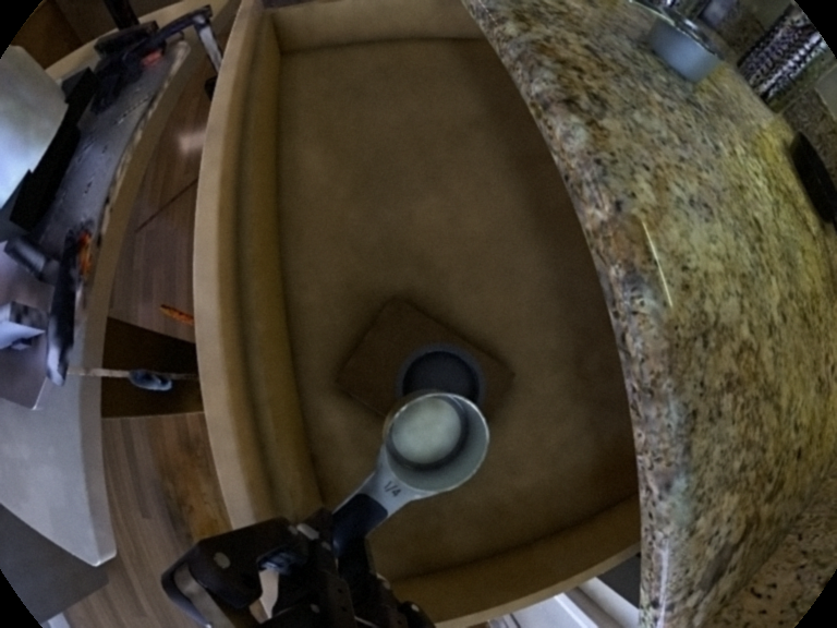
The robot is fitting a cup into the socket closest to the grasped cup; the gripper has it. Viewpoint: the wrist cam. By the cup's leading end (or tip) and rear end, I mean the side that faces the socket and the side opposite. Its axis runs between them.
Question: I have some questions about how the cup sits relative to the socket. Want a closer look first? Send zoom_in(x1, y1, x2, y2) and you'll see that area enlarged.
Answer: zoom_in(260, 320, 530, 590)
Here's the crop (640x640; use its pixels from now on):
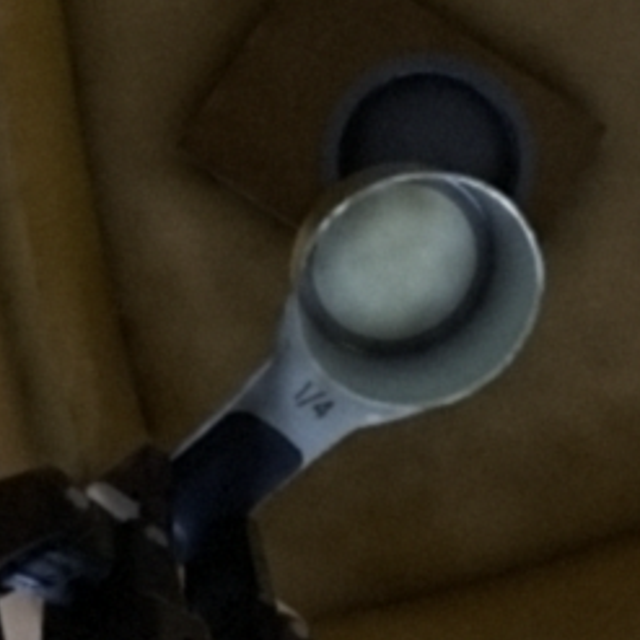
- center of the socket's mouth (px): [430, 160]
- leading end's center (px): [395, 262]
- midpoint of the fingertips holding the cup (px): [175, 506]
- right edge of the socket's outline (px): [520, 159]
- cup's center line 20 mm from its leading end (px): [416, 289]
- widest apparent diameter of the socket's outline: 184 px
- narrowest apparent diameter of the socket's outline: 181 px
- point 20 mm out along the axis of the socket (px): [442, 160]
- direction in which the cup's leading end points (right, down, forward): [-0.21, 0.01, 0.98]
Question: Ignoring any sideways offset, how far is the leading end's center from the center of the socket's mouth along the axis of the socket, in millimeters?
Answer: Can't tell exactly from nearly end-on: about 36 to 62 mm. A side view would help.
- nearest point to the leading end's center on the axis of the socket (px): [455, 161]
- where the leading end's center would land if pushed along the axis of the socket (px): [380, 245]
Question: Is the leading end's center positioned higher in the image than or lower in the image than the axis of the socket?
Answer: lower
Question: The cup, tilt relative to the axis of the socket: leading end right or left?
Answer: left
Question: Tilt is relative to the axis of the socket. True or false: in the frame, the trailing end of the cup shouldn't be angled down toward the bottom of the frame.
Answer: True
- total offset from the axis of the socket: 30.4 mm
